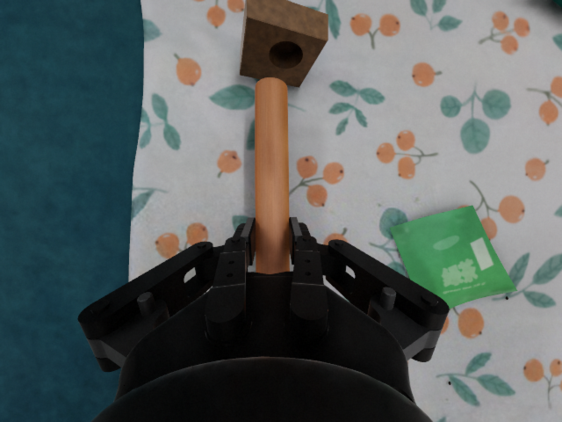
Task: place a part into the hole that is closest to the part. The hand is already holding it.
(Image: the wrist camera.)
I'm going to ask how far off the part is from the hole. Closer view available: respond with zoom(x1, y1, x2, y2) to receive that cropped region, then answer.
zoom(140, 0, 360, 220)
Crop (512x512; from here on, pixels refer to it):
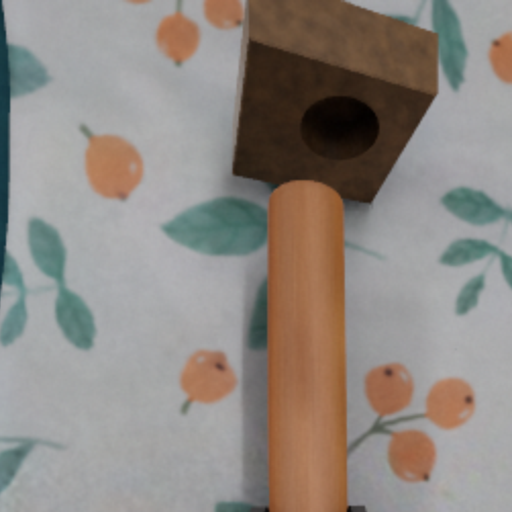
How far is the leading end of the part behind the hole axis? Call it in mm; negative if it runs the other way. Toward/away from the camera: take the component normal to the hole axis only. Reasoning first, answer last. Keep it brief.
Leading end at [306, 204], hole at [339, 130]
Gap along the axis ≈ 24.4 mm
Pushed straight in, it lands at [306, 135]
Its miss has a component of 5.2 px away from the viewer
Scale that way ≈ 2.35 px/mm
Offset = 5.2 / 2.35 = 2.2 mm
=> 2.2
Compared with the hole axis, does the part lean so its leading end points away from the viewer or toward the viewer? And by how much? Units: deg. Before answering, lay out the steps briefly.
Leading end at [306, 204]
50 mm back along its center line: [307, 346]
If it were straight, that would be at [305, 346]
The difference has a component of 0.3 px away from the viewer
At about 0.99 px/mm, that's 0.3 / 0.99 = 0.3 mm
Its back end leans asin(0.3 / 50) = 0° that way
=> 0°
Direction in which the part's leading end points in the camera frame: [-0.01, -1.00, 0.01]
